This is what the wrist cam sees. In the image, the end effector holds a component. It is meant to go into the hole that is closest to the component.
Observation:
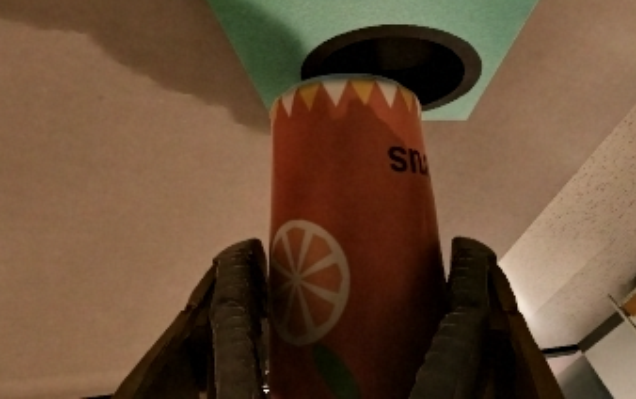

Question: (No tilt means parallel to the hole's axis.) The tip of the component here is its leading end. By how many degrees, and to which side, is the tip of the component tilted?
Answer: 4° to the left
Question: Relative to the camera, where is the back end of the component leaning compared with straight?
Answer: Away from the camera
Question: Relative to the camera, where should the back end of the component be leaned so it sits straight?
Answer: Toward the camera
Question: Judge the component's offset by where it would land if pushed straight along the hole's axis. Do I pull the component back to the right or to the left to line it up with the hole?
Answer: right
